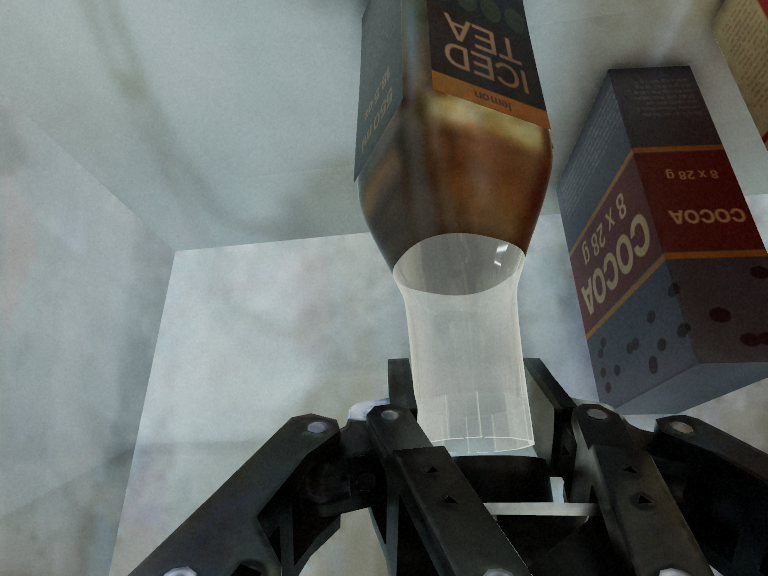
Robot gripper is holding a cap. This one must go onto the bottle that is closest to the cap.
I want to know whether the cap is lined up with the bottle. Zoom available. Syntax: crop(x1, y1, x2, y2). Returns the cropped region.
crop(370, 326, 620, 576)
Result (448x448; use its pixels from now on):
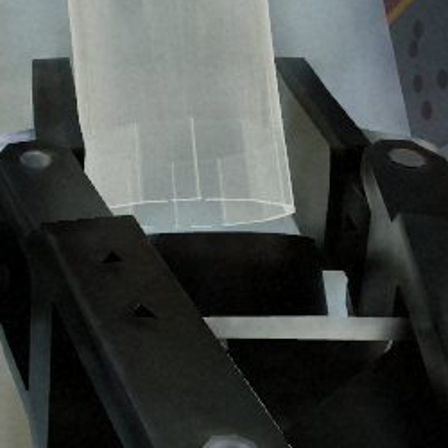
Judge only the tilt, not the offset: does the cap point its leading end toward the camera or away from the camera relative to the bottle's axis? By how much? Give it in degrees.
toward, 0.3 deg
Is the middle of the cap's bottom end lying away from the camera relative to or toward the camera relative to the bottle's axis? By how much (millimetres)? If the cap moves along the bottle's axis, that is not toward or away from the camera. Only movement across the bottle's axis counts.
Hard to tell from this view: probably between 4.0 mm toward and 6.0 mm away. A closer look or another angle would help.
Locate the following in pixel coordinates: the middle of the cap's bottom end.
(190, 244)
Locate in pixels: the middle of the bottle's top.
(186, 215)
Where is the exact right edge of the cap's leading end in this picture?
(318, 242)
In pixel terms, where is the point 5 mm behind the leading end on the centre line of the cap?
(192, 277)
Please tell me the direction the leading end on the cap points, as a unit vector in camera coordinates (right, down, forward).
[-0.01, -0.91, 0.43]
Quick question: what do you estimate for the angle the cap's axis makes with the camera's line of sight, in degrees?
84.9 deg
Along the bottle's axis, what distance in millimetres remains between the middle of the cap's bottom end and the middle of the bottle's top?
4.5 mm
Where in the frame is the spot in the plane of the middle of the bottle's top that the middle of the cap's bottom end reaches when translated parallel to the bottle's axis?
(187, 216)
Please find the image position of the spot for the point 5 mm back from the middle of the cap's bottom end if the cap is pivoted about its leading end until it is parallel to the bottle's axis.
(192, 277)
